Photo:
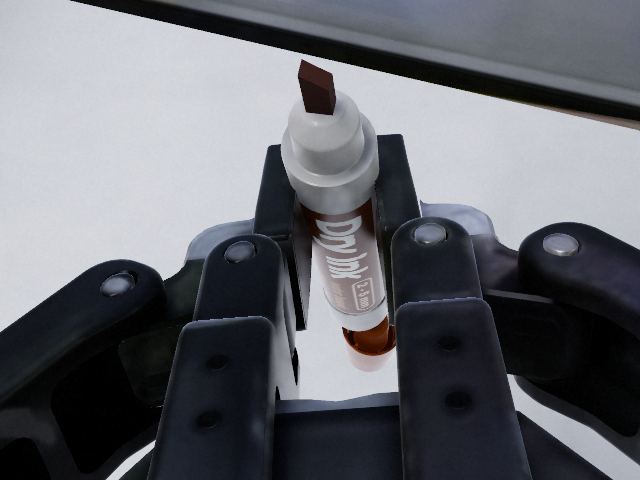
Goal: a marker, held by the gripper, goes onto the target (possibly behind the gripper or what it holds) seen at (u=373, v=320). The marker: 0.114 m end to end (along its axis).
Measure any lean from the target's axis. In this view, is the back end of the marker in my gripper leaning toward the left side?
Yes
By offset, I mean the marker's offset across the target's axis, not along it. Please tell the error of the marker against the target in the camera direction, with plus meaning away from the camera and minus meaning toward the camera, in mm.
+4.5 mm
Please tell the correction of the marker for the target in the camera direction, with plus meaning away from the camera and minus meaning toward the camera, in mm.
-4.5 mm
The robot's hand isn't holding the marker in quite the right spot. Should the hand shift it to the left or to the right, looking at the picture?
It should shift it to the right.
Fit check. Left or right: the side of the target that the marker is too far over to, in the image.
Left
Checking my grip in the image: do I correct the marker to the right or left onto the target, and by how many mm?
Right, 4.7 mm
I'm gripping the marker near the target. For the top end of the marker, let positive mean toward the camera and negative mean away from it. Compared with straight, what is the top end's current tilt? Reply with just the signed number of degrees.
5
